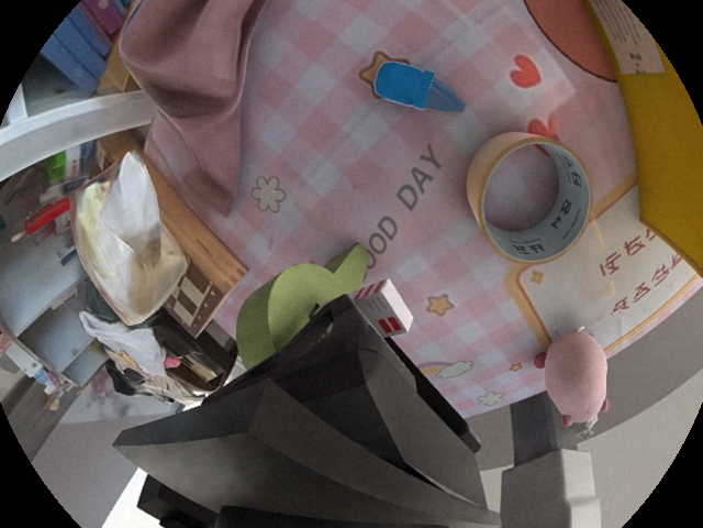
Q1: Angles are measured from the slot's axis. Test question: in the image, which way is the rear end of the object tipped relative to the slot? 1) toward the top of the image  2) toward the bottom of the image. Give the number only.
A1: 2

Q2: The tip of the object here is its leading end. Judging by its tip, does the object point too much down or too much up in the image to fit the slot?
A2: up

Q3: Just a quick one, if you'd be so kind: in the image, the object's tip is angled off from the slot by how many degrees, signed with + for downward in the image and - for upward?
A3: -5°

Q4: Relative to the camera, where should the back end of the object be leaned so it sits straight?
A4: Away from the camera

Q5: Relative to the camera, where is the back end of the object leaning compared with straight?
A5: Toward the camera

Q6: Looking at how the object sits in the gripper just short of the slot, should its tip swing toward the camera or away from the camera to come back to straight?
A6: Its tip should swing 6° toward the camera.

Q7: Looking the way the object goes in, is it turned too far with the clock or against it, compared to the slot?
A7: With it

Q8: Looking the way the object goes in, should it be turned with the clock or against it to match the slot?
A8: Against it

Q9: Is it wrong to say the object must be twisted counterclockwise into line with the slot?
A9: No

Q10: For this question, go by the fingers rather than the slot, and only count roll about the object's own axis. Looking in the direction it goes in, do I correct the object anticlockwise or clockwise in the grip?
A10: anticlockwise

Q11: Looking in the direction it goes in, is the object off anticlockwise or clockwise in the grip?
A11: clockwise

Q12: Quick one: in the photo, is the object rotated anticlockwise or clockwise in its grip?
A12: It's rotated clockwise in its grip.
